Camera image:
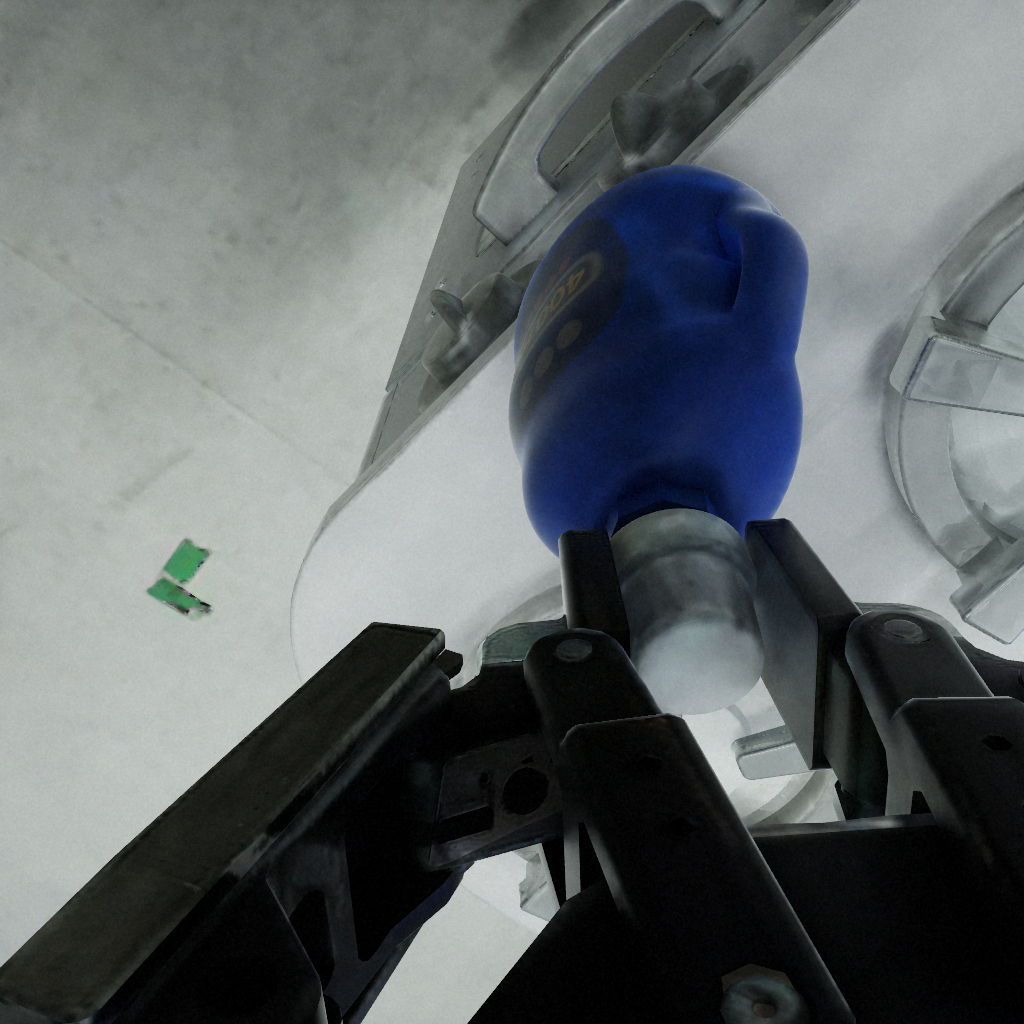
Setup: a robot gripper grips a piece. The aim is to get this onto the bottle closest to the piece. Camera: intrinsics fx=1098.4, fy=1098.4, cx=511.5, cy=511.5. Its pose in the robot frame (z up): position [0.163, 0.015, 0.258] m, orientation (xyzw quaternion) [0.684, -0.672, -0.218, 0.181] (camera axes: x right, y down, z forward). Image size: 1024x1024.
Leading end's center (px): [671, 571]
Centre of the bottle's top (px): [665, 552]
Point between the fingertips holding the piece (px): [674, 581]
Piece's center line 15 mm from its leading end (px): [689, 630]
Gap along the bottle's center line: 3.3 mm
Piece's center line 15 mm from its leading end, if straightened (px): [678, 630]
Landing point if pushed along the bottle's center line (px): [670, 559]

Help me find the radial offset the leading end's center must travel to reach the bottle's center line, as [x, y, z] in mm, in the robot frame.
[1.4, 0.9, 0.0]

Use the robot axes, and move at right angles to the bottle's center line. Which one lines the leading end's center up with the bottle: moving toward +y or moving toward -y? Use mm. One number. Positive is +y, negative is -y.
0.9

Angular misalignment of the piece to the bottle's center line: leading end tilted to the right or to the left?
Left

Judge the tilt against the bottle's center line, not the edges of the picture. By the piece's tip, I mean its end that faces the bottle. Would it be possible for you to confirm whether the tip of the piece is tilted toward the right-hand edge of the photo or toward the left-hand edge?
It is tilted toward the left-hand edge.

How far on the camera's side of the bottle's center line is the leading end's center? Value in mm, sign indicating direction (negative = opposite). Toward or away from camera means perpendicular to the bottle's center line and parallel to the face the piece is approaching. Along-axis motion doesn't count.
-1.5

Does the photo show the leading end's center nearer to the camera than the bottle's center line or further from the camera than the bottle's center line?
Further

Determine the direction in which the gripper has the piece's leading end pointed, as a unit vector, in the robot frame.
[-0.01, 0.10, -0.99]
